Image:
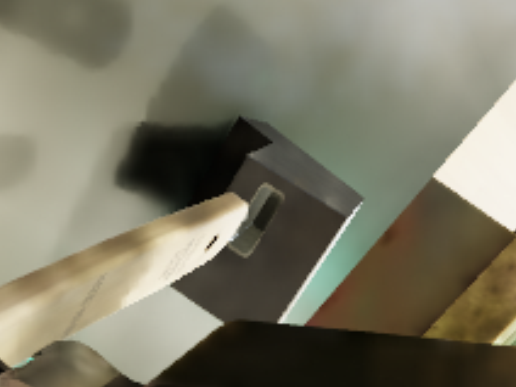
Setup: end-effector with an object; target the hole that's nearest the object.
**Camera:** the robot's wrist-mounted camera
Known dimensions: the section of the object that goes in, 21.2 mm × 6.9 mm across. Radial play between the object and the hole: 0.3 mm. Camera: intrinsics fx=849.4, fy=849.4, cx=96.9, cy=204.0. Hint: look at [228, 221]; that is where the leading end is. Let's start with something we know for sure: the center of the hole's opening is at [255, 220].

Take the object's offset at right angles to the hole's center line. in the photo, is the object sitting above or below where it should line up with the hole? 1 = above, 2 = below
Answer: 1
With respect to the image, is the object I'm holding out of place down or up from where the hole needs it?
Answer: up
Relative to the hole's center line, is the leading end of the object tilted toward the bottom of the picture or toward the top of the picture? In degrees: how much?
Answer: down, 1°
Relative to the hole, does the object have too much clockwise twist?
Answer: Yes.
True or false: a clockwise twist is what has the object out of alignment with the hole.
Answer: True
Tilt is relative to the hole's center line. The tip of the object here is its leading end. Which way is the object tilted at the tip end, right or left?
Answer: Right
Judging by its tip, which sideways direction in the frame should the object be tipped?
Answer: Left
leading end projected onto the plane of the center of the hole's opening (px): [247, 208]
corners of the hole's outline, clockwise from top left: [262, 184], [284, 198], [248, 256], [227, 242]
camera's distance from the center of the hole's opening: 26.6 cm
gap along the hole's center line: 0.0210 m
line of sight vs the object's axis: 22°
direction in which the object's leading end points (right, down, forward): [0.47, -0.16, 0.87]
